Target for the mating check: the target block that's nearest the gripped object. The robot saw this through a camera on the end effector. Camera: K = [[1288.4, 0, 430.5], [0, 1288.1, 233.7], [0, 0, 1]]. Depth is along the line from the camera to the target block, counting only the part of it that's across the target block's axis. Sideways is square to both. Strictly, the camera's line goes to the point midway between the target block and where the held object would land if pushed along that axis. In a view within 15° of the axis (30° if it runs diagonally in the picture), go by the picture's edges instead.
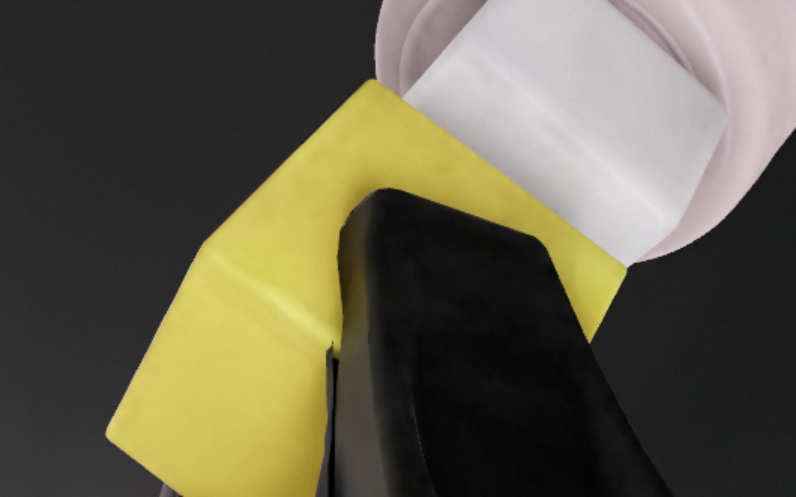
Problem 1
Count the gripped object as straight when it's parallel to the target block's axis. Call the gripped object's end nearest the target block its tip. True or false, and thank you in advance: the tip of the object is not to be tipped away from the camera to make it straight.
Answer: True
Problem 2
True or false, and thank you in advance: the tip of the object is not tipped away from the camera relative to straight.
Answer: False
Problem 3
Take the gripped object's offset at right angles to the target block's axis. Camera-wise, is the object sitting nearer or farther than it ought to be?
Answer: farther
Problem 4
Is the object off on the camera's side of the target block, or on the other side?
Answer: the other side
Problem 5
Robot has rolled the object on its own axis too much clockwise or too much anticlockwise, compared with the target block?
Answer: anticlockwise
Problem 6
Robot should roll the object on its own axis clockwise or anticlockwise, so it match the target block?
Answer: clockwise
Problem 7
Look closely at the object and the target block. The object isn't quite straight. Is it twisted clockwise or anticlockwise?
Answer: anticlockwise
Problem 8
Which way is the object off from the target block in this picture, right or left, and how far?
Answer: Left, 1.7 mm
